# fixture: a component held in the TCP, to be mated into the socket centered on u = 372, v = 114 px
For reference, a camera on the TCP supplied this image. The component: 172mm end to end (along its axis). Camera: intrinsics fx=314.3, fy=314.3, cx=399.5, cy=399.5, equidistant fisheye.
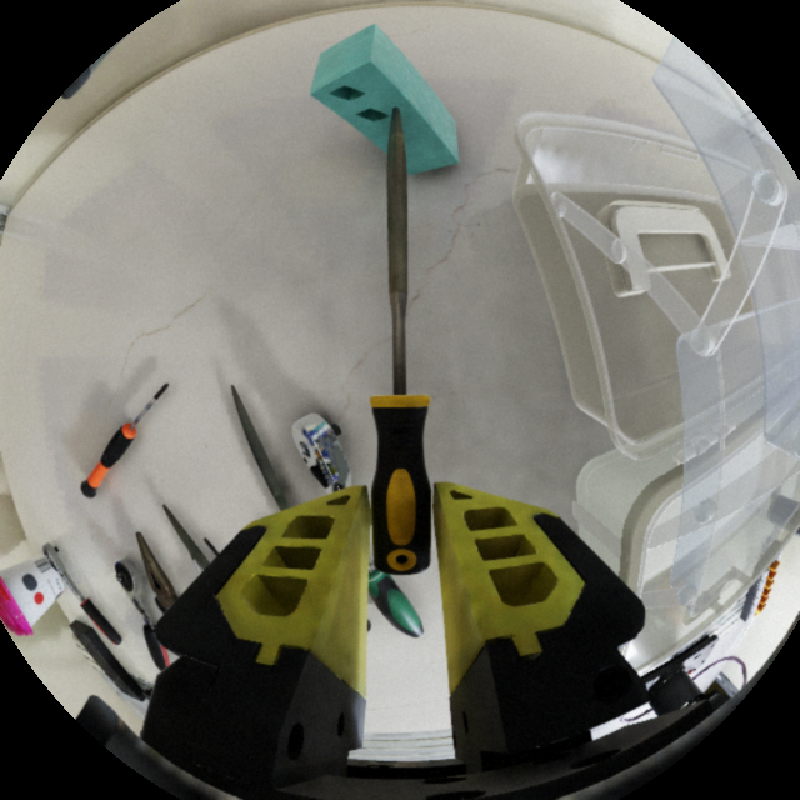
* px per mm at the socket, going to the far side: 1.5
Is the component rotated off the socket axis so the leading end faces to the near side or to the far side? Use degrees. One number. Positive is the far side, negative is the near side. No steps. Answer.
4
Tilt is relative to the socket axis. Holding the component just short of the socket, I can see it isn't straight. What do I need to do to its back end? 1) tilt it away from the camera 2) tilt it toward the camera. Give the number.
1
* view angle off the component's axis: 38°
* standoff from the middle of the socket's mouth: 2.7 mm
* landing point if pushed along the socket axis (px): (396, 103)
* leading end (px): (395, 107)
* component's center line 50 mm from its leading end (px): (396, 196)
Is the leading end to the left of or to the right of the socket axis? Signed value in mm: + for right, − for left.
9.4
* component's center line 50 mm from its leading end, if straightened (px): (394, 202)
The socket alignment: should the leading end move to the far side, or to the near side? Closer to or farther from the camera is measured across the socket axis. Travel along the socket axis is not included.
far side
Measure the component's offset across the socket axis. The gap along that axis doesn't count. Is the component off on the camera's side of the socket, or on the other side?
the camera's side
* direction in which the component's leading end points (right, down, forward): [-0.01, -1.00, -0.03]
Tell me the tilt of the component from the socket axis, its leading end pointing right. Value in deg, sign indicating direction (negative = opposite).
-1
